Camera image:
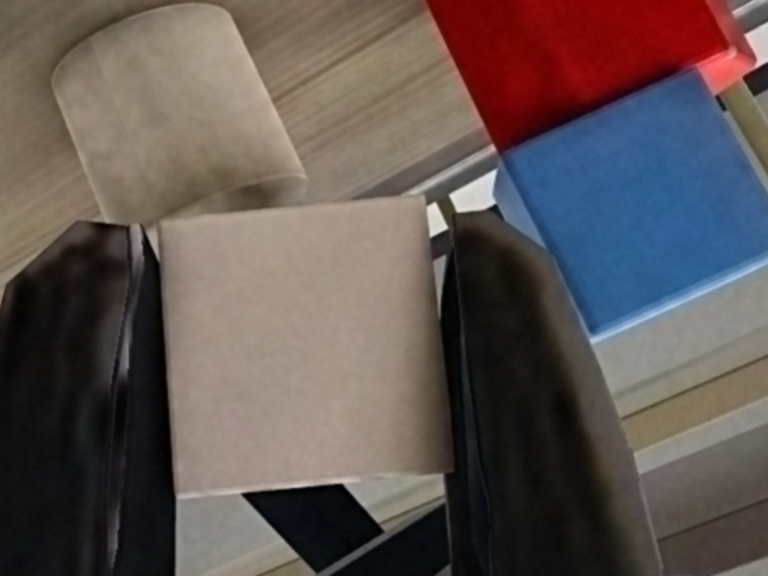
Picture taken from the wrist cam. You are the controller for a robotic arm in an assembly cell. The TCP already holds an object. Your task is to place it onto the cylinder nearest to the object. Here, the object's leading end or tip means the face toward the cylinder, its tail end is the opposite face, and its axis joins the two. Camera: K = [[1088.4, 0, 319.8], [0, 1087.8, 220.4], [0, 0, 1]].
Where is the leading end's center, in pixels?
(303, 259)

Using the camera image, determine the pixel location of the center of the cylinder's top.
(217, 224)

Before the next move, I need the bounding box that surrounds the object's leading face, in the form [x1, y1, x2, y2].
[154, 192, 426, 304]

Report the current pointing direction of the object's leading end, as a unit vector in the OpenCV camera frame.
[-0.09, -0.97, 0.22]

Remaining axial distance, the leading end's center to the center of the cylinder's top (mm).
13 mm

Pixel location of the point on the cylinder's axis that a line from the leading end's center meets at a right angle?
(252, 303)

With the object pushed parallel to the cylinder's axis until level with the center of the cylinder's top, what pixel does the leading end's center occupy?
(264, 173)

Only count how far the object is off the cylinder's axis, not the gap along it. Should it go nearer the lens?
No

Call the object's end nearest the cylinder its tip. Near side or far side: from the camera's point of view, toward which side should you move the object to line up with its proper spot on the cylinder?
Far side

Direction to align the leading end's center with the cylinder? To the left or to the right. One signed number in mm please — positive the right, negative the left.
-9

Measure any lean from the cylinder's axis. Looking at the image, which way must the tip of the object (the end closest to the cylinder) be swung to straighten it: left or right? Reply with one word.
left

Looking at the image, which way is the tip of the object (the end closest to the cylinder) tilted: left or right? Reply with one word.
right

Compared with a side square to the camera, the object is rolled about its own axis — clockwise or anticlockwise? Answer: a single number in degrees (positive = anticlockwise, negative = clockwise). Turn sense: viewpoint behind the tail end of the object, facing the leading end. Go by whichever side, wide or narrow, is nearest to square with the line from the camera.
1

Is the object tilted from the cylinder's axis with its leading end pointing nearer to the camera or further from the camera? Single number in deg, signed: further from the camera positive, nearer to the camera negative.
0
